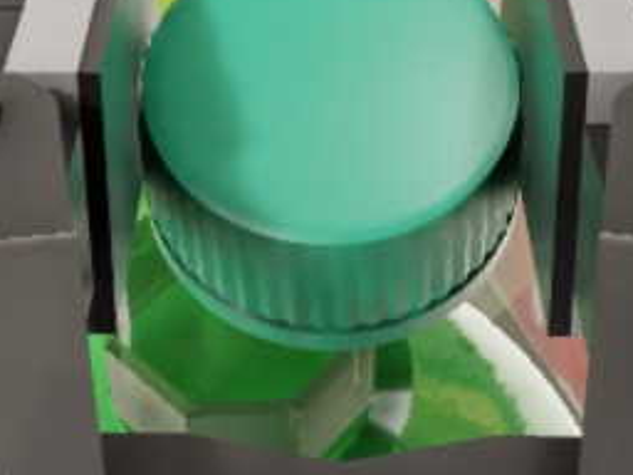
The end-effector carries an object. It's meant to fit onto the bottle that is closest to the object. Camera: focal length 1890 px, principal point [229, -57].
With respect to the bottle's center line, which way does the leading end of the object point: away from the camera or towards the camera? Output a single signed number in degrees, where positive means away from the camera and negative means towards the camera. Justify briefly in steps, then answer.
Leading end at [330, 181]
10 mm back along its center line: [330, 117]
If it were straight, that would be at [332, 113]
The difference has a component of 4.8 px towards the camera
At about 10.07 px/mm, that's 4.8 / 10.07 = 0.5 mm
Its tail end leans asin(0.5 / 10) = 3° that way, so its leading end points away from the camera
Final answer: 3
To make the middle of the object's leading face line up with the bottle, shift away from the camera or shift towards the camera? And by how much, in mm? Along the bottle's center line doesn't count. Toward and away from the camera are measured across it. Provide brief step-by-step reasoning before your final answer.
Leading end at [330, 181], bottle at [237, 292]
Gap along the axis ≈ 15.3 mm
Pushed straight on, it lands at [328, 274]
Its miss has a component of 17.1 px away from the camera
Scale that way ≈ 9.61 px/mm
Offset = 17.1 / 9.61 = 1.8 mm
Final answer: 1.8 mm towards
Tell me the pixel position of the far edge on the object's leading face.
[326, 31]
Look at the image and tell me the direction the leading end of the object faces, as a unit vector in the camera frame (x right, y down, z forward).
[0.05, 0.62, 0.79]
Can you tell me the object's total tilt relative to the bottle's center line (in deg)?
3
